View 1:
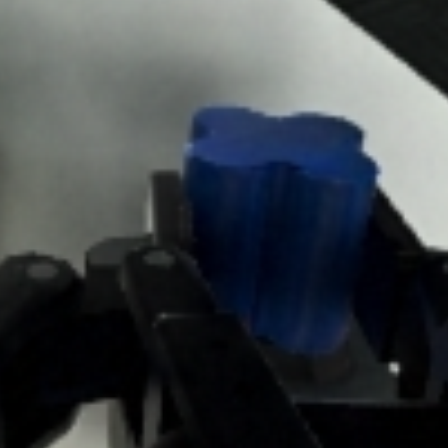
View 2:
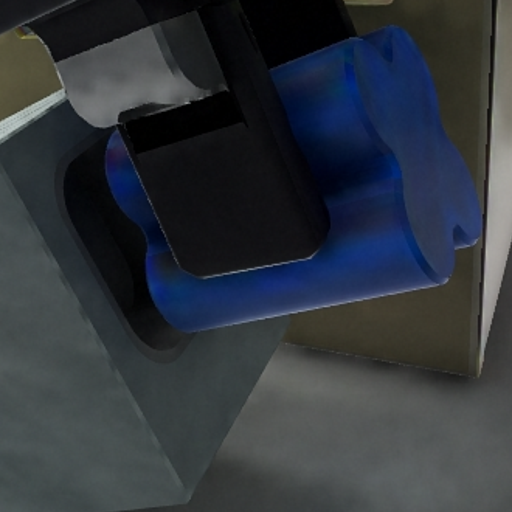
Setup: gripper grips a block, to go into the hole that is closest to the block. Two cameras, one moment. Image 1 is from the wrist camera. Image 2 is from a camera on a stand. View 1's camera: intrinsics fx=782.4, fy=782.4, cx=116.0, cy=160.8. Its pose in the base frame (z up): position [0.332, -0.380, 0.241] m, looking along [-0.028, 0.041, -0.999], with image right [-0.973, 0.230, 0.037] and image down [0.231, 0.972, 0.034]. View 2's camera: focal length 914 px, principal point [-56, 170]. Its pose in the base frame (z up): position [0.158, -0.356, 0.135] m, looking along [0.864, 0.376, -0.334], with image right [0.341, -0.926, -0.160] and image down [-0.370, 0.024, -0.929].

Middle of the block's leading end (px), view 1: [256, 303]
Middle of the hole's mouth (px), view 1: [252, 326]
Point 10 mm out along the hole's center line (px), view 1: [258, 290]
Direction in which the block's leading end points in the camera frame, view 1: [-0.04, 0.91, 0.40]
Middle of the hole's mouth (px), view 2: [148, 228]
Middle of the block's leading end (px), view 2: [179, 214]
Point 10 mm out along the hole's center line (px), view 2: [196, 210]
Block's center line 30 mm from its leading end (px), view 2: [353, 164]
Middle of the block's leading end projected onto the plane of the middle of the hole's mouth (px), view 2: [147, 226]
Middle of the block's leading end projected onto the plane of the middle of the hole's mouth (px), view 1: [252, 327]
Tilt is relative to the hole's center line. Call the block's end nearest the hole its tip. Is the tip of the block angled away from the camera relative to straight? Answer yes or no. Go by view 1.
no
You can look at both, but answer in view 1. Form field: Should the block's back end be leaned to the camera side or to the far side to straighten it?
The back end should be leaned 4° to the camera side.
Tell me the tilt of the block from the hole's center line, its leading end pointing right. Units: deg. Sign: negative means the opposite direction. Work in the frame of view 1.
1
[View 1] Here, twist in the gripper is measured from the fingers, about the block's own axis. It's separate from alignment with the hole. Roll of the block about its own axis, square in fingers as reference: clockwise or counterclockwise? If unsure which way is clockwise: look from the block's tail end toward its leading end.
Clockwise
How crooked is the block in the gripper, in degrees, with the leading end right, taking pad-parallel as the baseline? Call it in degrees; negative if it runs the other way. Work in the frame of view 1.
0
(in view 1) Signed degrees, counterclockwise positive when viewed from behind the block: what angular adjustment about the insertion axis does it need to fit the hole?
+10
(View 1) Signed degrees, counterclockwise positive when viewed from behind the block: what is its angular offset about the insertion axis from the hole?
-10
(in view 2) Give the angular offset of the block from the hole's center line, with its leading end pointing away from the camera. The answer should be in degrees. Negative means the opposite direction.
-1
